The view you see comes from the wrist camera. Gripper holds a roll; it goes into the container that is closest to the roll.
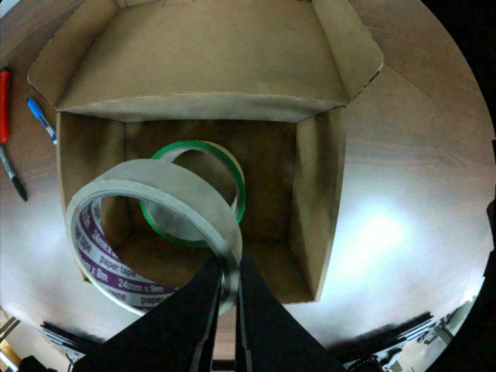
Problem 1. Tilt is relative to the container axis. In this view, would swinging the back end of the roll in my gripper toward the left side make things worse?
Yes

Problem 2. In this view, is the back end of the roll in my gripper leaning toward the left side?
Yes

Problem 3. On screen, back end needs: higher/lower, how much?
Higher, 12°

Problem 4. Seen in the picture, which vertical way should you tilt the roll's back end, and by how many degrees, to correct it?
Up, 12°

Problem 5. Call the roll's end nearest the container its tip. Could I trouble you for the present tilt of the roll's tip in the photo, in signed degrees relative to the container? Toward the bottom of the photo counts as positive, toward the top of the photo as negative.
-12°

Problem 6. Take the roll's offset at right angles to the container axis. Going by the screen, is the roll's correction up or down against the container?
The correction is up on the screen.

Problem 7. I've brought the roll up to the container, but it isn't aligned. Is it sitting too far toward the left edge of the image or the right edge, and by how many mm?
The left edge, 8 mm

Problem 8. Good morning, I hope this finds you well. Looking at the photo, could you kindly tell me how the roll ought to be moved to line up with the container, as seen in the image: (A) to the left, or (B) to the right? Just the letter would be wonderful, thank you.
B
